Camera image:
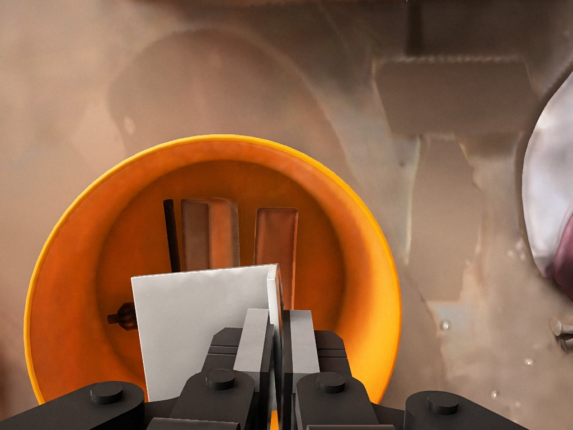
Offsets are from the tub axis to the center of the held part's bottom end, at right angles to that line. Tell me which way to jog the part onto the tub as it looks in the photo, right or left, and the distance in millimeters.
Right, 1 millimeter

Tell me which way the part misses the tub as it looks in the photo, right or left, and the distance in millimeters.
Left, 1 millimeter

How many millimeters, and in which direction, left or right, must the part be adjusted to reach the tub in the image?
1 mm, right

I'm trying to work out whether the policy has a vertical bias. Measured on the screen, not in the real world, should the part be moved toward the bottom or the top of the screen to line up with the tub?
Top

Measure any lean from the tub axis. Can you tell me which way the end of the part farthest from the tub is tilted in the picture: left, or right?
Left

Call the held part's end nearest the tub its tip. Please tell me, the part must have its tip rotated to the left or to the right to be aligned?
To the left.

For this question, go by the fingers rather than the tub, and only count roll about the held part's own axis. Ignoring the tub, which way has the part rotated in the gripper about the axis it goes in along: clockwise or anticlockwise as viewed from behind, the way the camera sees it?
anticlockwise

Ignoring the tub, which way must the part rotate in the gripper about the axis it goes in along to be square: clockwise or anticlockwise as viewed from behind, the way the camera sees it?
clockwise

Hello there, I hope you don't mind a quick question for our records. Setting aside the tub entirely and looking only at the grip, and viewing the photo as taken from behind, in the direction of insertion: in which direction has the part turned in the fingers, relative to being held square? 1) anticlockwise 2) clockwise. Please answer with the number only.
1

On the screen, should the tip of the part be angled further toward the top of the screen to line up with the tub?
Yes

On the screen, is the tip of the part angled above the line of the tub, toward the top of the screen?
No

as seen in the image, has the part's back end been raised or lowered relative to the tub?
it's been raised.
